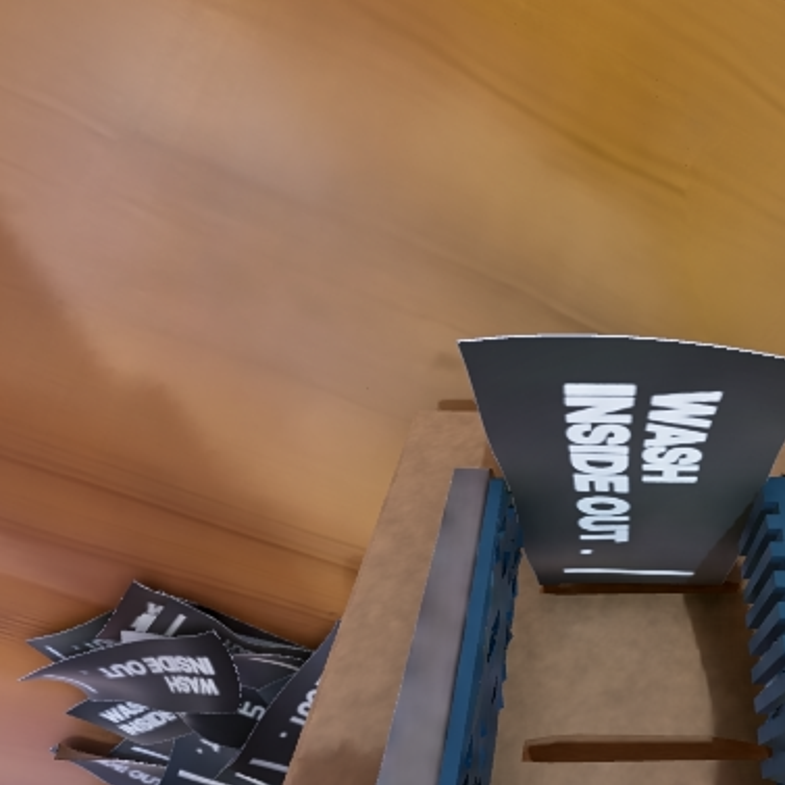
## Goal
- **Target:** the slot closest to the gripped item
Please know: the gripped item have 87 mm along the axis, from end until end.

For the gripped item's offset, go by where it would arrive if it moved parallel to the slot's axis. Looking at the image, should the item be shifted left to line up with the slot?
No
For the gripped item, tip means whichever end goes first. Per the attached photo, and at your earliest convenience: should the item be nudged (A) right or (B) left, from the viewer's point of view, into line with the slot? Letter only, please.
A
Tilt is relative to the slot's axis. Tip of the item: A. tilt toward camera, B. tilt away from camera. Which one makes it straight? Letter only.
A
